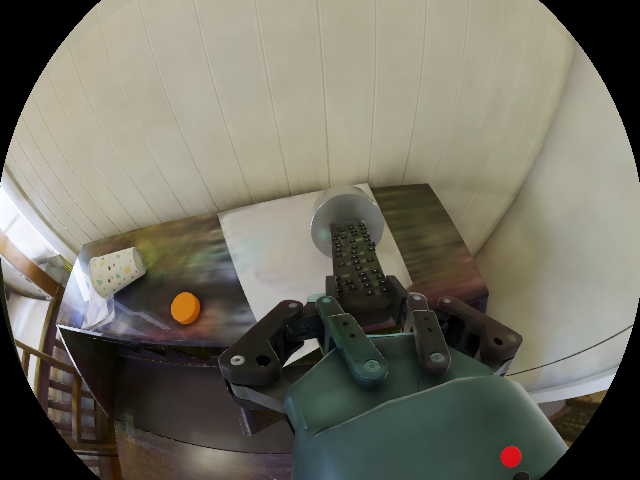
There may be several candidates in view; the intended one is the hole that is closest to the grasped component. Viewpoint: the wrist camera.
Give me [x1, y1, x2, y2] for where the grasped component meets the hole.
[290, 190, 420, 320]
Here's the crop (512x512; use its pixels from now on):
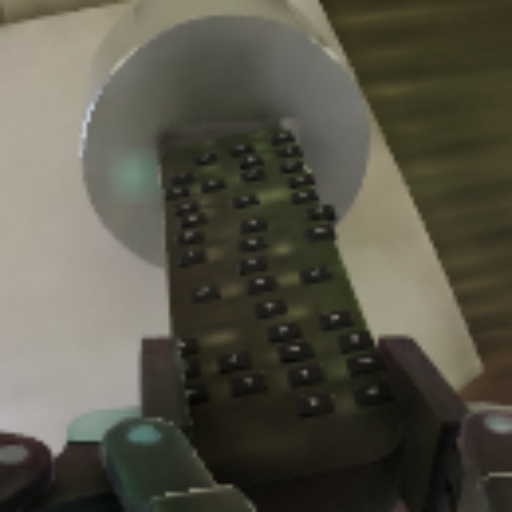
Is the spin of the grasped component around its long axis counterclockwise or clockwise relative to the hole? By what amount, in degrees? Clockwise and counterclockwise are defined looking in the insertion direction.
10° counterclockwise
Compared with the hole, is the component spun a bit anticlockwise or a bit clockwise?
anticlockwise
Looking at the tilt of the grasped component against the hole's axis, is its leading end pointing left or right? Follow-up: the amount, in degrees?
1° right
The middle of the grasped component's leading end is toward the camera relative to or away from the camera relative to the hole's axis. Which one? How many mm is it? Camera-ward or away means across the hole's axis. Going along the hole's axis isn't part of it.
0 mm
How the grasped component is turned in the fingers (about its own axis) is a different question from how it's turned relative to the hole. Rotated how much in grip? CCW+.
+15°
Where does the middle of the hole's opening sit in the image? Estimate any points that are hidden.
(227,157)
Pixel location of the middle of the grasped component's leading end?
(228,160)
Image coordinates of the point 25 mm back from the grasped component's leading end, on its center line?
(237,197)
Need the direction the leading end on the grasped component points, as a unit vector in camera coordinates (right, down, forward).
[0.02, -0.46, 0.89]
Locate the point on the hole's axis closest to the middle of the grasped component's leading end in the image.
(228,160)
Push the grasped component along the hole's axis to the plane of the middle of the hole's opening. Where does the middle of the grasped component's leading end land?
(227,156)
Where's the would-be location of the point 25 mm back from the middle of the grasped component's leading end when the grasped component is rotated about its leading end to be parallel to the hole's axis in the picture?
(239,198)
